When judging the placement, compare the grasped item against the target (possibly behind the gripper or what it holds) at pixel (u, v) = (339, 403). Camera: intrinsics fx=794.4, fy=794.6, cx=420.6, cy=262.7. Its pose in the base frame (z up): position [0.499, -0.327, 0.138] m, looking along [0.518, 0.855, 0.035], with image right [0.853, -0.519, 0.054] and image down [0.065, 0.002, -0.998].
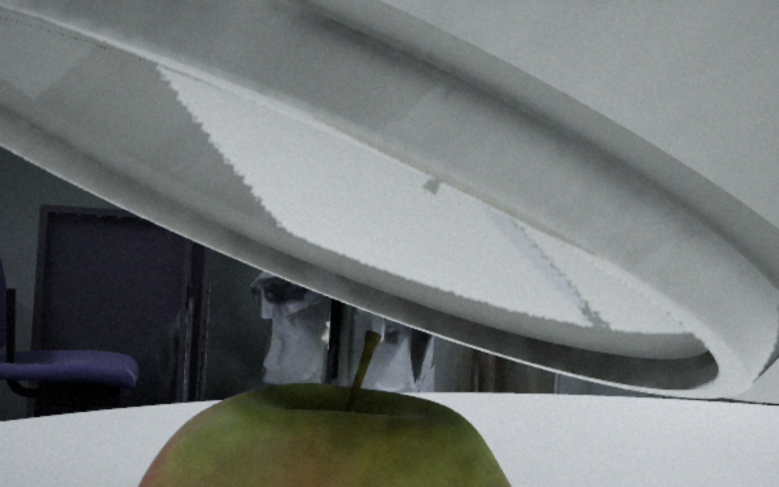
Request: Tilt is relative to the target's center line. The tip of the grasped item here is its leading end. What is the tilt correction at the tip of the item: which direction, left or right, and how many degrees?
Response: Right, 19°
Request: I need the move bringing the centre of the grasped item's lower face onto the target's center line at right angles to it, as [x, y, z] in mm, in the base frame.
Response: [7.4, -0.9, 0.0]
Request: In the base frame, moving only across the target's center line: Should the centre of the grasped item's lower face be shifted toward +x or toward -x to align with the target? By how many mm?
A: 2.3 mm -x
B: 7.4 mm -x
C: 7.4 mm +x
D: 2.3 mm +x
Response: C
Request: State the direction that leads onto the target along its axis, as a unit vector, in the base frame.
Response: [0.00, 0.00, -1.00]
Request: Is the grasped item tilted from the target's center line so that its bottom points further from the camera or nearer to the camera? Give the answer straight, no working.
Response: Nearer
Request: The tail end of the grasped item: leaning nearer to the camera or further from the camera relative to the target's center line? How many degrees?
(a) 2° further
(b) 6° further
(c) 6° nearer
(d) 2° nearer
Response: b
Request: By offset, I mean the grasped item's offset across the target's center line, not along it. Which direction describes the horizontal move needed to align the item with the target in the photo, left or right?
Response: Right
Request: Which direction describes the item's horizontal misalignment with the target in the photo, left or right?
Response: Left
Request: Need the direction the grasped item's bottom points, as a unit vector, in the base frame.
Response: [-0.33, 0.04, -0.94]
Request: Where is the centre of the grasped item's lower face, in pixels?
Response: (305,246)
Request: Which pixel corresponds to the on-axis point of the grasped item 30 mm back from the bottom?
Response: (372,84)
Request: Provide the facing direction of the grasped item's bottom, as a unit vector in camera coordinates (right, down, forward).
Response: [-0.36, 0.92, -0.17]
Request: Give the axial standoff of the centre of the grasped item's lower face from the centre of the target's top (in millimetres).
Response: 25.7 mm
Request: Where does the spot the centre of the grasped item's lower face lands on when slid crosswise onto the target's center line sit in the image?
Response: (348,249)
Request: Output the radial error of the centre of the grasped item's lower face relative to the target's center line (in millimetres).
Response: 7.4 mm
